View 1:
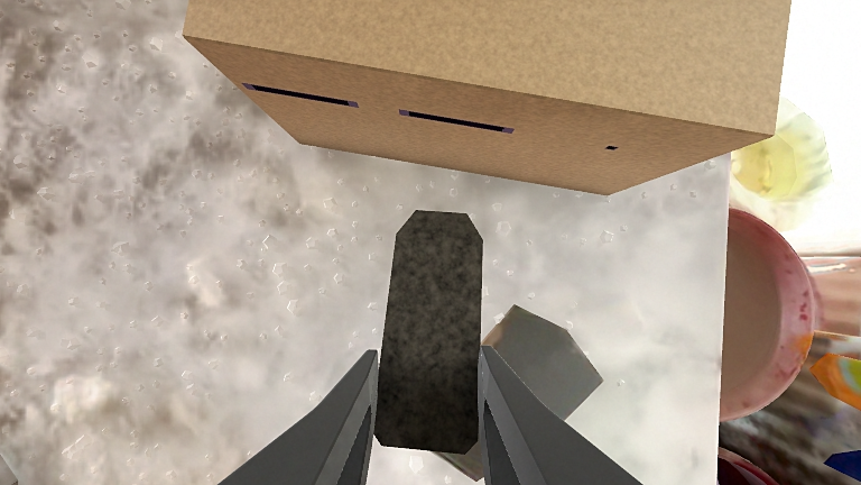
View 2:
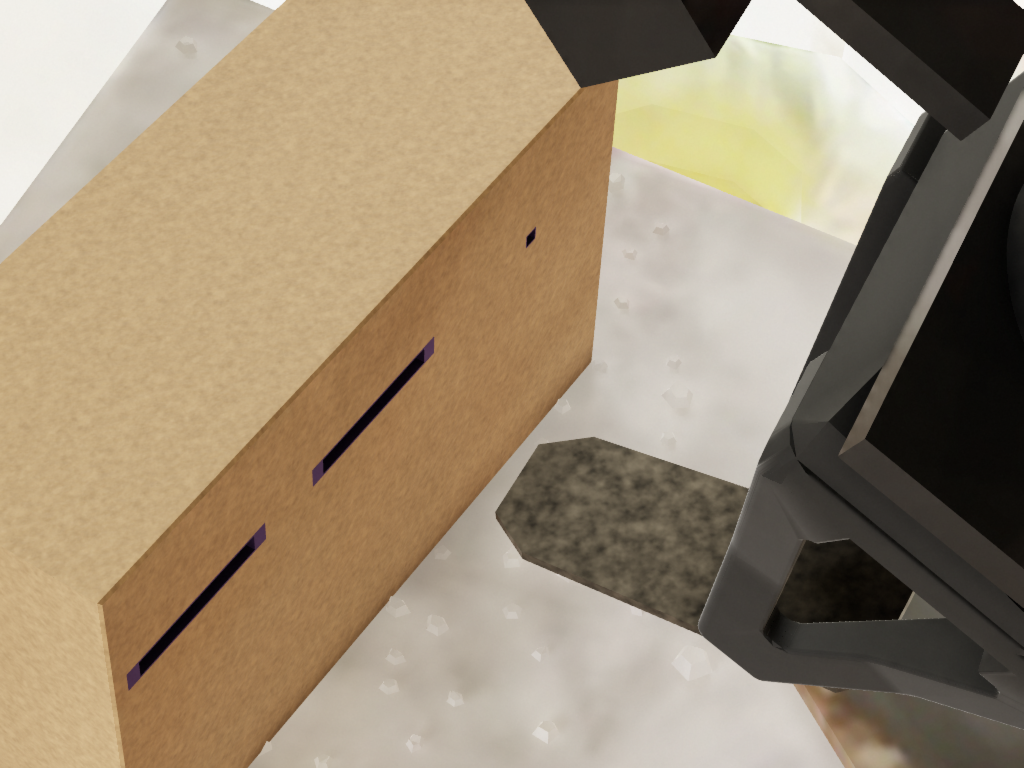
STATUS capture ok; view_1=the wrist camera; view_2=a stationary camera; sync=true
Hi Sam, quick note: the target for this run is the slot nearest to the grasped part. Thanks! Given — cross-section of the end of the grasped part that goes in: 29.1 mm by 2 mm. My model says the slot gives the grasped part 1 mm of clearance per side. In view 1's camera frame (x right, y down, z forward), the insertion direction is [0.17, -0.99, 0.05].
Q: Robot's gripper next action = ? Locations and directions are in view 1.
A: Tilt the grasped part's tail end 5 deg to the left and 5 deg further from the camera, pivoting on its leading end. Roll it 4 deg clockwise, as seen from its tail end. Move the grasped part 0.0016 m further from the camera. Then push it straight in.
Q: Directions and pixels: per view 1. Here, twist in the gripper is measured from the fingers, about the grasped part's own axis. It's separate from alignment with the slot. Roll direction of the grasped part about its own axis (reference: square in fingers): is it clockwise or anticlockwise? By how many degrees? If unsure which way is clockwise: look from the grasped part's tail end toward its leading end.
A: anticlockwise, 3 deg
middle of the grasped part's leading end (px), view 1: [441, 212]
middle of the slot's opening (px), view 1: [456, 121]
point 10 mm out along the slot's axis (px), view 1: [451, 151]
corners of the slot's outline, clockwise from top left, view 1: [408, 111], [504, 127], [502, 131], [409, 115]
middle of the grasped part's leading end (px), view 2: [517, 481]
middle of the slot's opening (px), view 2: [374, 410]
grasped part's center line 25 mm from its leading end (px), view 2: [648, 530]
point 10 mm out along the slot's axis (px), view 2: [421, 435]
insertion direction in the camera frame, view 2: [-0.84, -0.44, 0.32]
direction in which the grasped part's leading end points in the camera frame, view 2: [-0.88, -0.32, 0.35]
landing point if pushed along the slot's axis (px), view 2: [374, 404]
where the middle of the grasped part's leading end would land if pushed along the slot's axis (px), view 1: [456, 119]
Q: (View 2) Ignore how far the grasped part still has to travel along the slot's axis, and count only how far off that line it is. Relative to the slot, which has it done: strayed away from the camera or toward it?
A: toward
